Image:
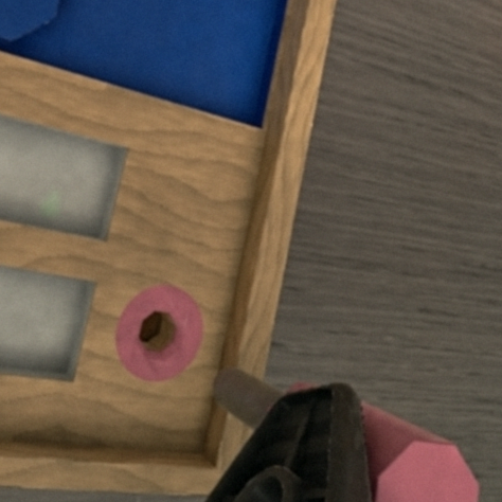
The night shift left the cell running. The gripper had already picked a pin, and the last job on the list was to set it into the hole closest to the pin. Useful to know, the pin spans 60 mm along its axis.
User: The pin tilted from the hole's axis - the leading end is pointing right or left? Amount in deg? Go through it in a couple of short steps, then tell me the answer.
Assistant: Leading end at [223, 383]
50 mm back along its center line: [376, 477]
If it were straight, that would be at [398, 500]
The difference has a component of 21.6 px left
At about 6.17 px/mm, that's 21.6 / 6.17 = 3.5 mm
Its tail end leans asin(3.5 / 50) = 4° that way, so its leading end points right
So: right, 4°
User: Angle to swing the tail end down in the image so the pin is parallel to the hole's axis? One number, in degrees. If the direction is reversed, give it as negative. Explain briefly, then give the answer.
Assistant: Leading end at [223, 383]
50 mm back along its center line: [376, 477]
If it were straight, that would be at [398, 500]
The difference has a component of 27.3 px up in the image
At about 7.84 px/mm, that's 27.3 / 7.84 = 3.5 mm
Its tail end leans asin(3.5 / 50) = 4° that way, so its leading end points down in the image
So: 4
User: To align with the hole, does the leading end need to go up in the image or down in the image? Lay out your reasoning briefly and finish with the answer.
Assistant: Leading end at [223, 383], hole at [160, 333]
Gap along the axis ≈ 26.1 mm
Pushed straight in, it lands at [171, 349]
Its miss has a component of 17.4 px down in the image
Scale that way ≈ 4.36 px/mm
Offset = 17.4 / 4.36 = 4.0 mm
So: up
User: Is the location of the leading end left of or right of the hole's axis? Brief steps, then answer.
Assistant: Leading end at [223, 383], hole at [160, 333]
Gap along the axis ≈ 26.1 mm
Pushed straight in, it lands at [171, 349]
Its miss has a component of 11.3 px right
Scale that way ≈ 3.98 px/mm
Offset = 11.3 / 3.98 = 2.8 mm
So: right
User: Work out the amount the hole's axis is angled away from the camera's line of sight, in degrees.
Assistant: 27°
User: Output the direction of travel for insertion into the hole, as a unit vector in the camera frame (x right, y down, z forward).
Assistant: [-0.42, 0.06, 0.91]
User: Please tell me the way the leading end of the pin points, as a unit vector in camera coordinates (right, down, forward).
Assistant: [-0.35, 0.13, 0.93]
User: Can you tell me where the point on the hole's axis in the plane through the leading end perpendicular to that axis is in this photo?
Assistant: [210, 364]
